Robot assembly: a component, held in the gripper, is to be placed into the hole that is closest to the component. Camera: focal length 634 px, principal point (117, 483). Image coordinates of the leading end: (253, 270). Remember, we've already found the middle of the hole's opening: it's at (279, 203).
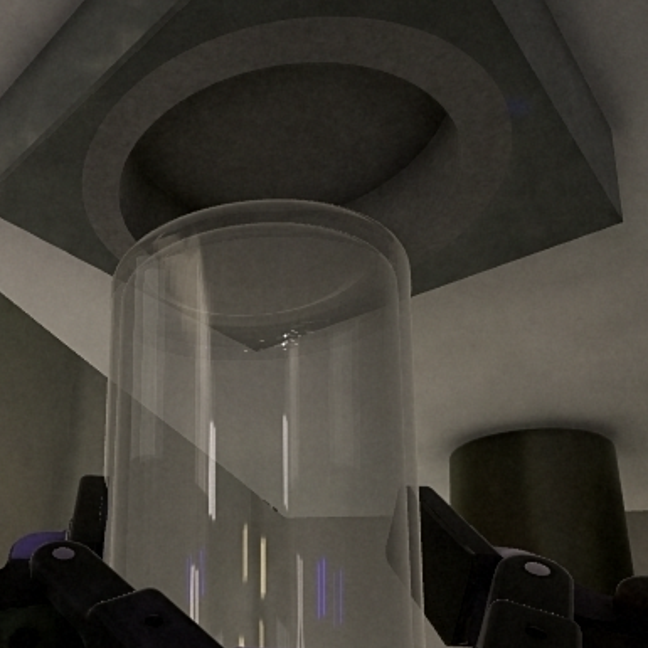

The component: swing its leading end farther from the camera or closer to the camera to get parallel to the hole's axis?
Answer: Farther
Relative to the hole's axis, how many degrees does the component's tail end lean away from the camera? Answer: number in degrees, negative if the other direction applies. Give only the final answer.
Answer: +5
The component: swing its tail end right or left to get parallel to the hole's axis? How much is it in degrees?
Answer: 1° left
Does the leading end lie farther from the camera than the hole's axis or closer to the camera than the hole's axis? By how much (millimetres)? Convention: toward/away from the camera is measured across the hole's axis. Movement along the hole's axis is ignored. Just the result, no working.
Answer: 18.3 mm farther
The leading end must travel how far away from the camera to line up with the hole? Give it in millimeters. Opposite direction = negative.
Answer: -18.3
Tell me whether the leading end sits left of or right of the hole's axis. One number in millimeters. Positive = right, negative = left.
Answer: -6.1
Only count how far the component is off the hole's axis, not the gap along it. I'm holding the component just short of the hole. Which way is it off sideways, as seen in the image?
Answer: Left.
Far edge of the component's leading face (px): (254, 322)
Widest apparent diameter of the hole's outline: 348 px
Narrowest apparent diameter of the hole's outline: 221 px
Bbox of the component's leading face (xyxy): [122, 193, 396, 322]
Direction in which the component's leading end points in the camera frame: [0.03, -0.99, 0.14]
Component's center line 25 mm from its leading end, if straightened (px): (251, 359)
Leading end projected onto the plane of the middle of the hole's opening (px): (253, 250)
